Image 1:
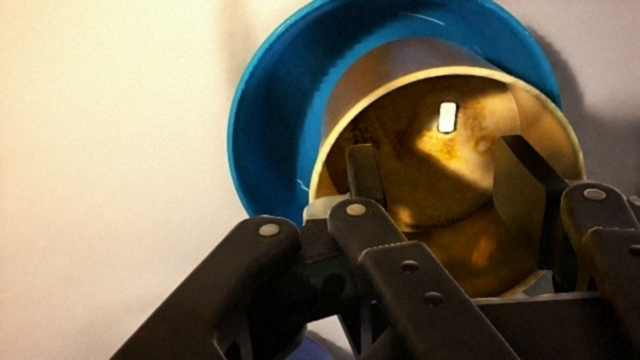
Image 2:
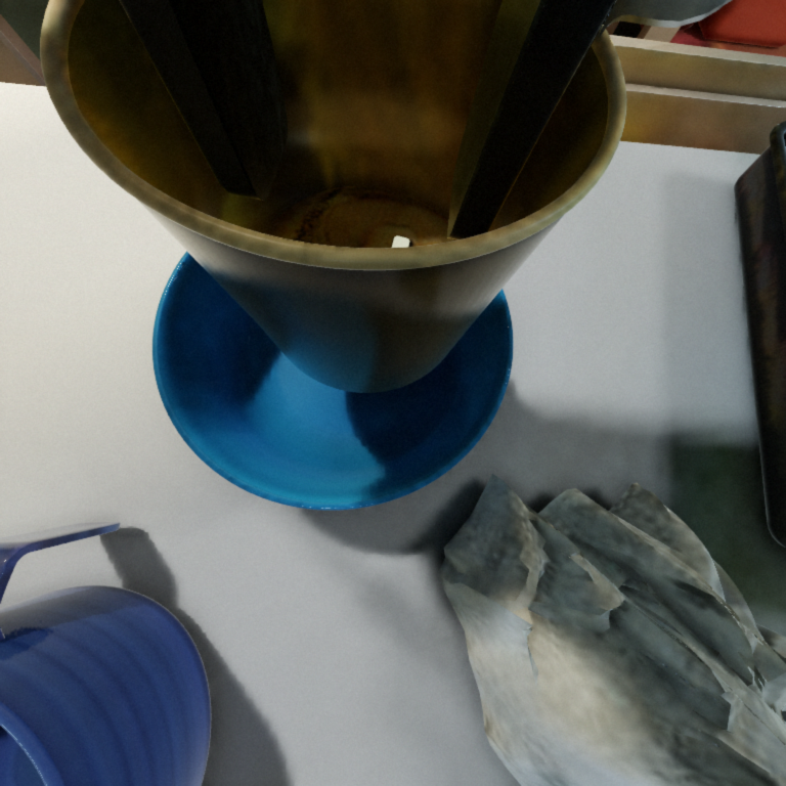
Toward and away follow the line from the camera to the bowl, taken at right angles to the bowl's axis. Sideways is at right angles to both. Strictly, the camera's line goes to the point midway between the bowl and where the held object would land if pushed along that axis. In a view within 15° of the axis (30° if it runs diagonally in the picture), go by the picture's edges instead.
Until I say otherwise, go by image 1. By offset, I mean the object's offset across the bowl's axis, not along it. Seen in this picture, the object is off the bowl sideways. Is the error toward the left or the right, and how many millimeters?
Toward the right, 9.0 mm
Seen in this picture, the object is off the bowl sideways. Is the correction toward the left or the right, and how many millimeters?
Toward the left, 9.0 mm
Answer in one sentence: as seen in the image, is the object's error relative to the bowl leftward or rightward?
Its error is rightward.
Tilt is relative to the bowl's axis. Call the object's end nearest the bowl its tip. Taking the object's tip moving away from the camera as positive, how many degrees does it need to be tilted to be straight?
-1.5°
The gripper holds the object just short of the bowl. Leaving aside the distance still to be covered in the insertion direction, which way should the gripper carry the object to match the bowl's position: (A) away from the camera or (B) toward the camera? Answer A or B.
A
